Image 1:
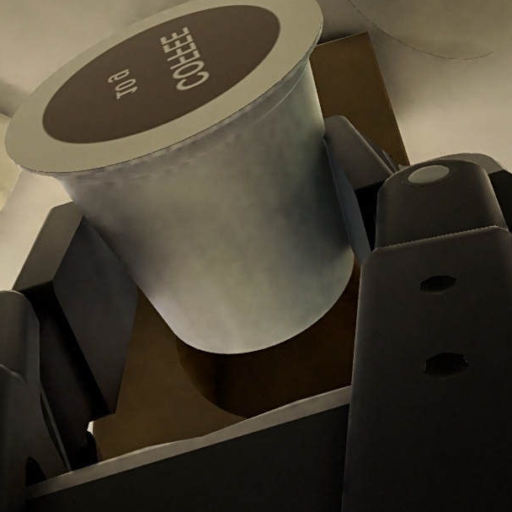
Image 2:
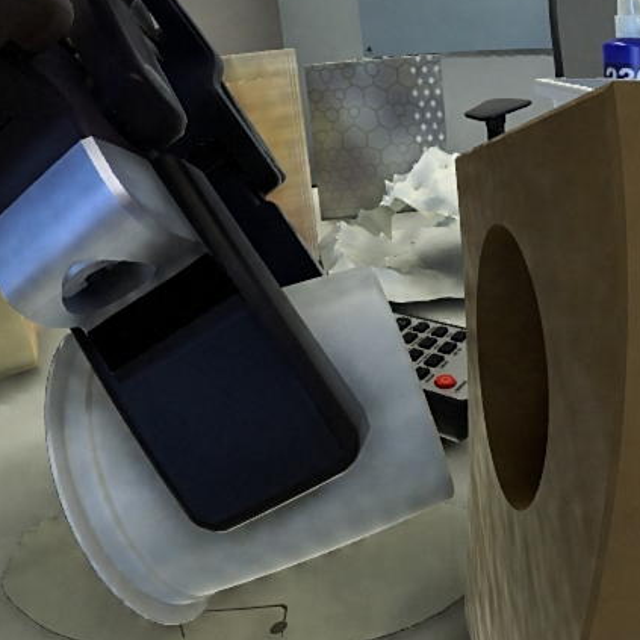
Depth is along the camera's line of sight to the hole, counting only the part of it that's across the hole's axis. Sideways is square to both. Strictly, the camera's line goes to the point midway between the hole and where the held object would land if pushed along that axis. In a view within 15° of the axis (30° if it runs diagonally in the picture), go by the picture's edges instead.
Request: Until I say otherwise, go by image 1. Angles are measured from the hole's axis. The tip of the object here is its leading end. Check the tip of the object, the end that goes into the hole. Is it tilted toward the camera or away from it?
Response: Toward the camera
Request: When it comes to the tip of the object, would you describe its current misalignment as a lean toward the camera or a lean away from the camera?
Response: Toward
